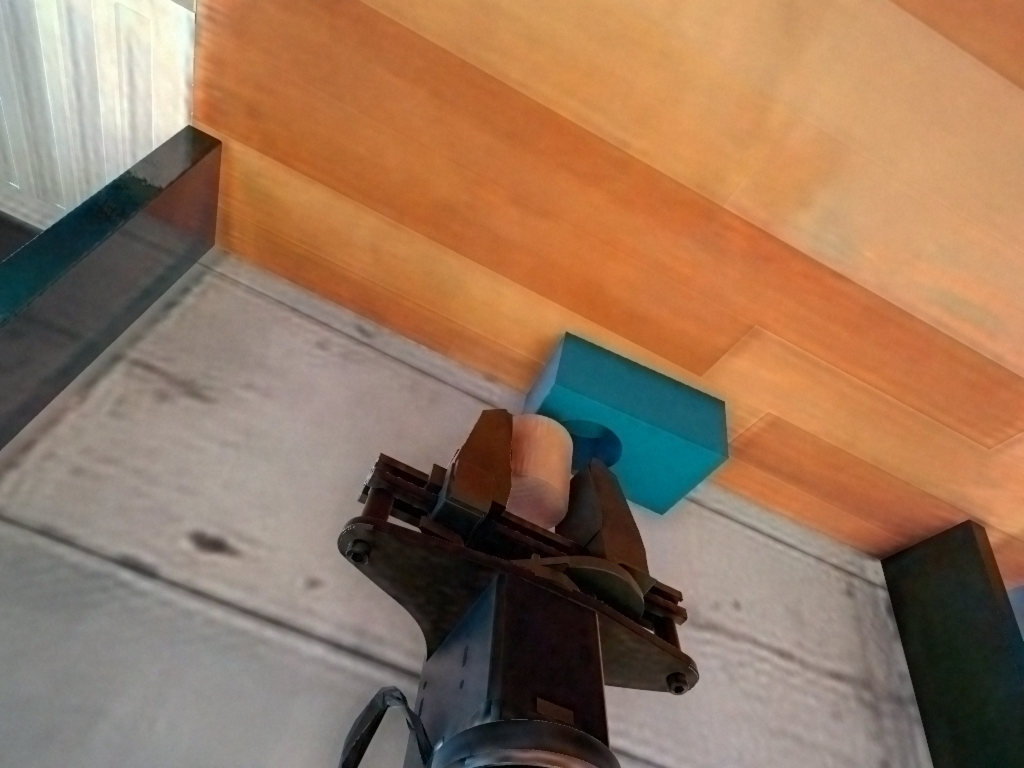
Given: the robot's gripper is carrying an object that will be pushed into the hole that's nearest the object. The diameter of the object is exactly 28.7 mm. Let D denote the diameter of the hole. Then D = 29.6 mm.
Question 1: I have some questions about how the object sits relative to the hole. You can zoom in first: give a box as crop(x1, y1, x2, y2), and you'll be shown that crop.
crop(370, 270, 680, 580)
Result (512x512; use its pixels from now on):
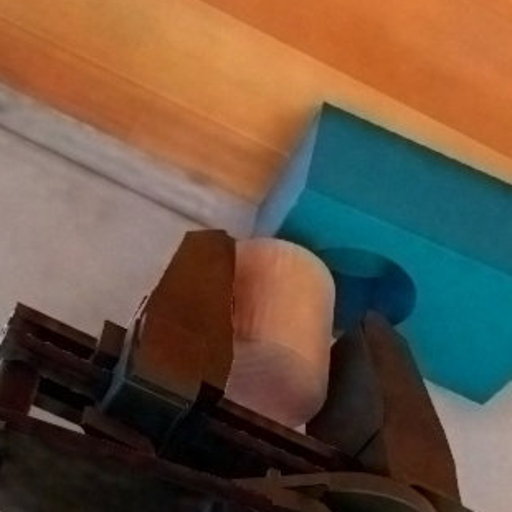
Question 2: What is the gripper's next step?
Tilt the object's back end 3° left and 6° to the far side, pivoting on its leading end. Shift the object 18.1 mm right and 7.0 mm to the far side. Then guide it straight in.
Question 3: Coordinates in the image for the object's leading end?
[269, 285]
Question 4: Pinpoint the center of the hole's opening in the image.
[351, 291]
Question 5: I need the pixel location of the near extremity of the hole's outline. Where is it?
[361, 249]
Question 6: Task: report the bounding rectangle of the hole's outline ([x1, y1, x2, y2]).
[287, 247, 416, 332]
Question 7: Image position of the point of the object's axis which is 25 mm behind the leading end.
[255, 373]
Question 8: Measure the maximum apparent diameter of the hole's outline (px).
131 px
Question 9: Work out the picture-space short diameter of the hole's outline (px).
83 px
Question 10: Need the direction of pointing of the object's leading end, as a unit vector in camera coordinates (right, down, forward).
[0.14, -0.62, 0.77]
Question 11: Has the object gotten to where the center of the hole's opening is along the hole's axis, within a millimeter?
no
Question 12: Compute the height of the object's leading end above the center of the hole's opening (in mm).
8.7 mm
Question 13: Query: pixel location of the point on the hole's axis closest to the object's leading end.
[346, 321]
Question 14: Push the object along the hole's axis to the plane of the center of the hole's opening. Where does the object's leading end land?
[276, 256]
